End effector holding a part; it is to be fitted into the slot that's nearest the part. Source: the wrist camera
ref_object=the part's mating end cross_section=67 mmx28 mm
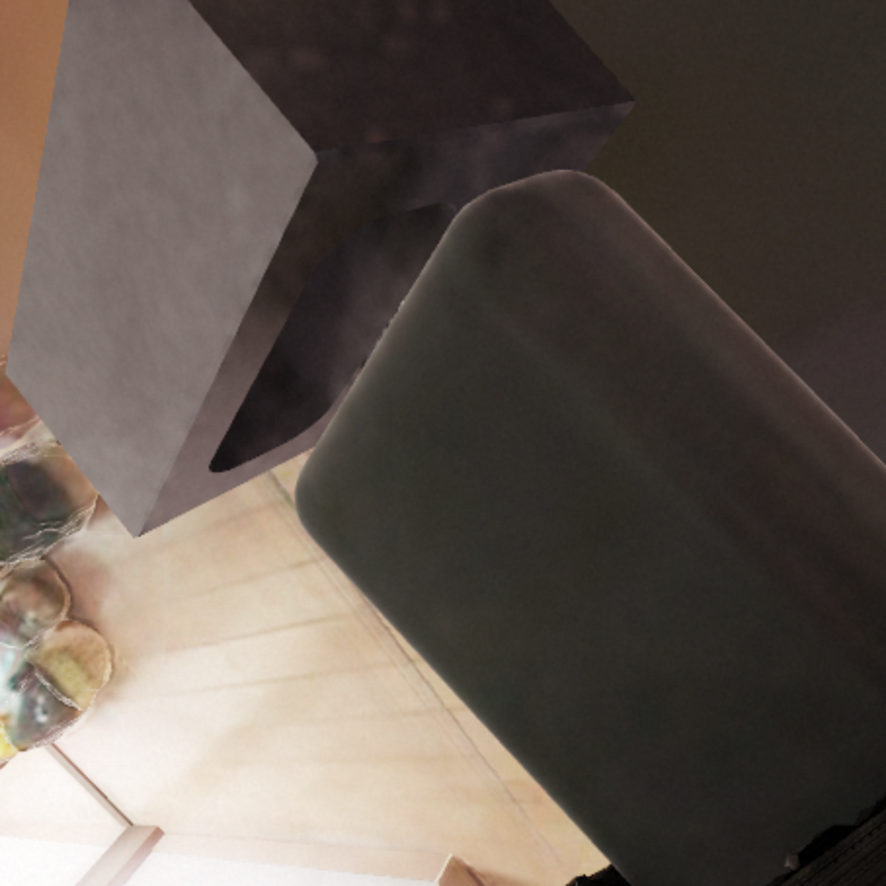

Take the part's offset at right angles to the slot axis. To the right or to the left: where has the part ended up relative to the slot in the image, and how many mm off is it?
To the right, 10.5 mm
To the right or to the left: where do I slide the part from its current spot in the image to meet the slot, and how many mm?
To the left, 10.5 mm
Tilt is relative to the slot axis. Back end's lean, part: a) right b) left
a
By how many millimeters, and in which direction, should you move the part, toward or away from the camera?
31.0 mm away from the camera
